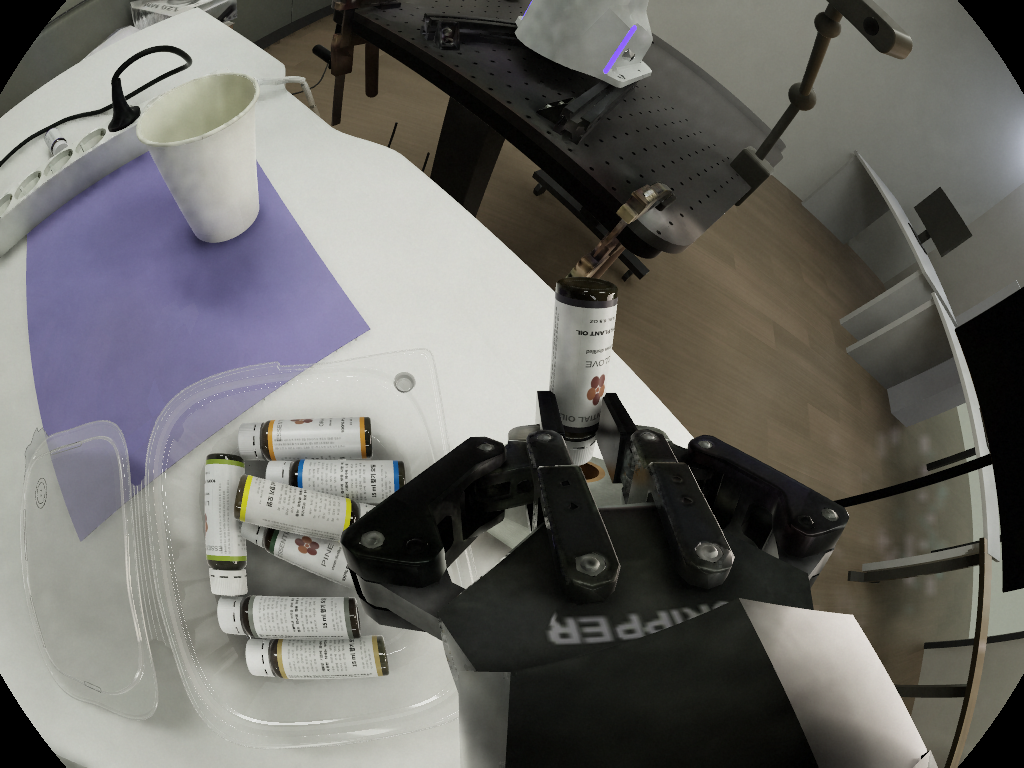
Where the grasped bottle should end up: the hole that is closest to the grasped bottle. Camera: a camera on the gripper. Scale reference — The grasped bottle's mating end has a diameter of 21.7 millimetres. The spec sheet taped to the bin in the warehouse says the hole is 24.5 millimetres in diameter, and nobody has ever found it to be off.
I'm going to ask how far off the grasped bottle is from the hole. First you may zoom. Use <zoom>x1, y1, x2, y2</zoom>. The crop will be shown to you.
<zoom>470, 300, 750, 580</zoom>
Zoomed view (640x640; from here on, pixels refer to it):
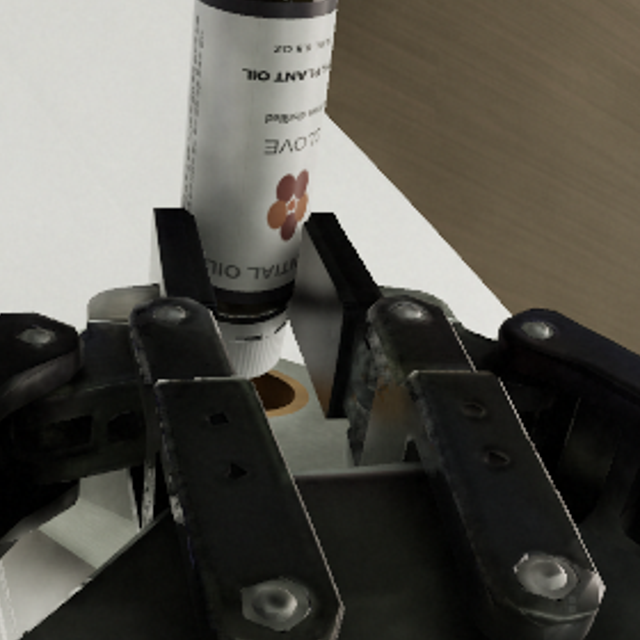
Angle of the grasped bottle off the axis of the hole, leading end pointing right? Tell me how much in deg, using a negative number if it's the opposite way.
1
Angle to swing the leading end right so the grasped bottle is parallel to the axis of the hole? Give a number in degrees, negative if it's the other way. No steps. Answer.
-1
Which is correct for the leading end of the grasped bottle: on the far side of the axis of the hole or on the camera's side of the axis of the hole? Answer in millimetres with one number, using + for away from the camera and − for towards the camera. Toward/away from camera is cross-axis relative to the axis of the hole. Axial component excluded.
-4.8
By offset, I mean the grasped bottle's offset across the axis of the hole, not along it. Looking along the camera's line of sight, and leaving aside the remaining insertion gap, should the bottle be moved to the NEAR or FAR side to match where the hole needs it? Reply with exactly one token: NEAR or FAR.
FAR
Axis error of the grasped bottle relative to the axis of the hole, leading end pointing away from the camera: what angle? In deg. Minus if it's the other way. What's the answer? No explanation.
17
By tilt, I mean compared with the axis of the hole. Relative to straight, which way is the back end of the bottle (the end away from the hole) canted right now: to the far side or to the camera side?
Camera side
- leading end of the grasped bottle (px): (228, 348)
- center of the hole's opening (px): (237, 387)
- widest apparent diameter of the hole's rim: 116 px
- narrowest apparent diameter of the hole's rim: 43 px
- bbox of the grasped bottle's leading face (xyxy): [176, 317, 280, 381]
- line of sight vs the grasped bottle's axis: 53°
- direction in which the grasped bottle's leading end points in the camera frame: [-0.02, 0.88, 0.47]
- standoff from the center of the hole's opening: 10.1 mm
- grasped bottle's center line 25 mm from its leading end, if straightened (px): (244, 228)
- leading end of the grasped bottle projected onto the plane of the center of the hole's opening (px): (222, 393)
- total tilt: 17°
